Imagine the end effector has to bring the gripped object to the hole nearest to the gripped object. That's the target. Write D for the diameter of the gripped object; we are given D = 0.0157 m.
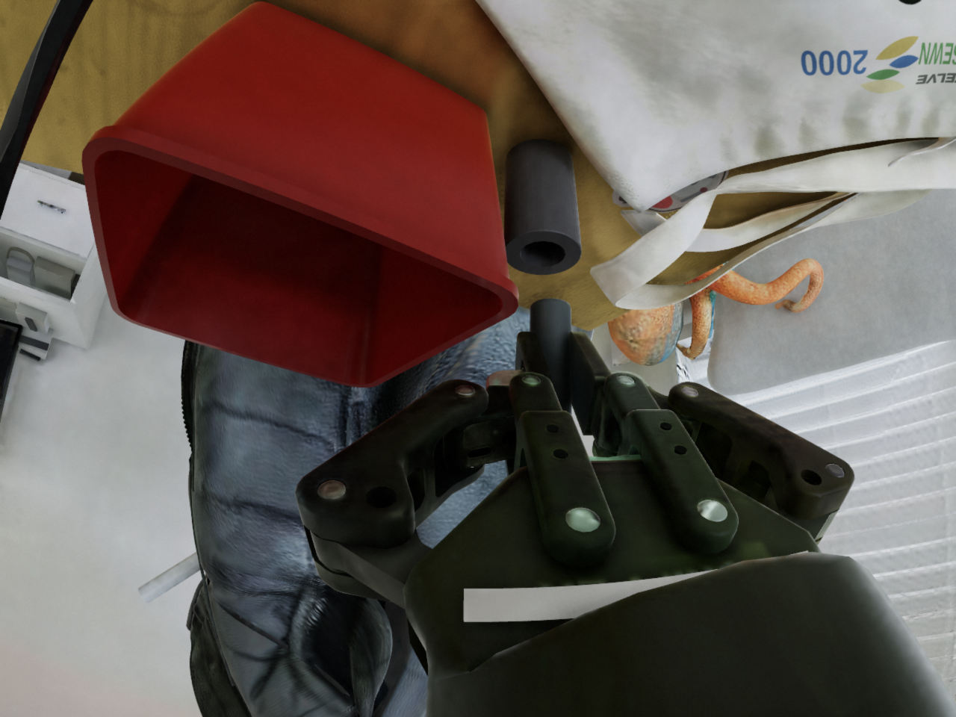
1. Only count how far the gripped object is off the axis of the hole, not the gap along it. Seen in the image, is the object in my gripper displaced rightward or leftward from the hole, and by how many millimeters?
Rightward, 3 mm

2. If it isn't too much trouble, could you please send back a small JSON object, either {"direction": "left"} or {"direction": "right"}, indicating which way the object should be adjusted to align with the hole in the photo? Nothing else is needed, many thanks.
{"direction": "left"}

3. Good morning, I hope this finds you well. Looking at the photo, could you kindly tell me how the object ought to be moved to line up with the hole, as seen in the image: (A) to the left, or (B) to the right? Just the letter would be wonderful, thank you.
A

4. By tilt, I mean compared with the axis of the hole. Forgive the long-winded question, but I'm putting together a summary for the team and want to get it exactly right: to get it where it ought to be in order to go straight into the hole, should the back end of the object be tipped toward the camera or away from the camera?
Toward

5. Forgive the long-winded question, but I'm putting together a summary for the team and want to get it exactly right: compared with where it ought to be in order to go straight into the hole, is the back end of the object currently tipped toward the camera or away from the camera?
Away

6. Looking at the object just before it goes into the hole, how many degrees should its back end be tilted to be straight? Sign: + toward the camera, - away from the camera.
+8°
